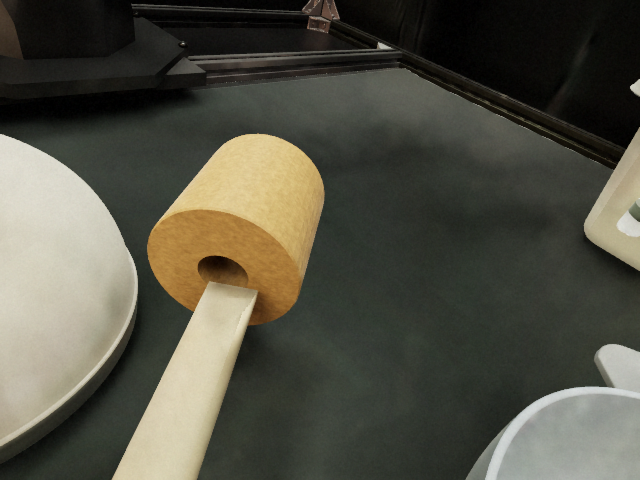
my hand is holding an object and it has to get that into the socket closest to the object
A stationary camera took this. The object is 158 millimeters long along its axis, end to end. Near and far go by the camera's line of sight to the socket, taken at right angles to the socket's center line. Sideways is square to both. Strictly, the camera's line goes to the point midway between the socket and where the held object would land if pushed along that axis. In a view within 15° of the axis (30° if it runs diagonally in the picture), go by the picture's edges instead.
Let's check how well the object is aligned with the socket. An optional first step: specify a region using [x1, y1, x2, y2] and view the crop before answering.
[60, 180, 360, 480]
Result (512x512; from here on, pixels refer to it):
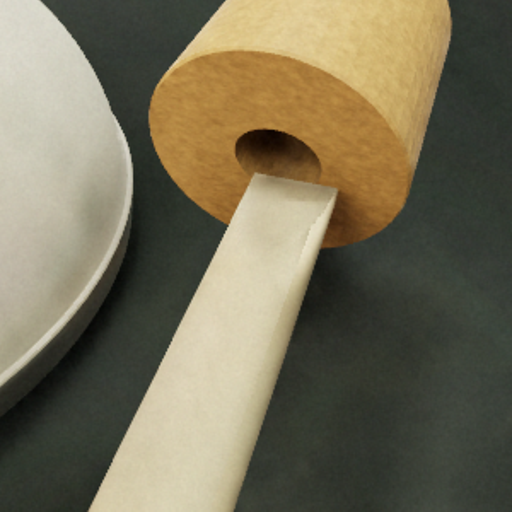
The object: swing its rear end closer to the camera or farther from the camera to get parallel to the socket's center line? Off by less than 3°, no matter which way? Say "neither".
Farther
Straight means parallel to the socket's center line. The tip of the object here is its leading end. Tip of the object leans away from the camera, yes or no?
Yes
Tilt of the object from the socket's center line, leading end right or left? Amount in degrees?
0.9° left
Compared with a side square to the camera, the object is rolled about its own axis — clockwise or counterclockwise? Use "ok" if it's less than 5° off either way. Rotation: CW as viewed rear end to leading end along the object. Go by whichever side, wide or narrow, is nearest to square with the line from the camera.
Counterclockwise
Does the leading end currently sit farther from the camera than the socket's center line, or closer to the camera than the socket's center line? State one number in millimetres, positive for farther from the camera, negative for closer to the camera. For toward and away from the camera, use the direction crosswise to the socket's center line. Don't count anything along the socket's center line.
3
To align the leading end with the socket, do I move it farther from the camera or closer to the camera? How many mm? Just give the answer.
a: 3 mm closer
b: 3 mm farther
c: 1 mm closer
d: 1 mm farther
a
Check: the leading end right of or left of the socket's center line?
Right
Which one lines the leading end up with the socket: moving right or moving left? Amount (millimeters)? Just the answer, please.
4 mm left
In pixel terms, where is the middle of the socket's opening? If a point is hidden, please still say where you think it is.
(278, 160)
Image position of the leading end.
(296, 186)
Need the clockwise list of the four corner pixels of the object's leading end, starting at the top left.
(255, 169), (338, 185), (336, 203), (253, 187)
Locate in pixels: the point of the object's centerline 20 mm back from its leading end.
(261, 269)
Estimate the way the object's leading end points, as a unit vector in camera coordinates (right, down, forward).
[0.03, -0.43, 0.90]
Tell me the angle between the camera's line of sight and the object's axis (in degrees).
35.6
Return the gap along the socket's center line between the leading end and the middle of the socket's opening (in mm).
1
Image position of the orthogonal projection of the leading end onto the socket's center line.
(275, 165)
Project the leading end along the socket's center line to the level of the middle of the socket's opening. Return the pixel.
(298, 181)
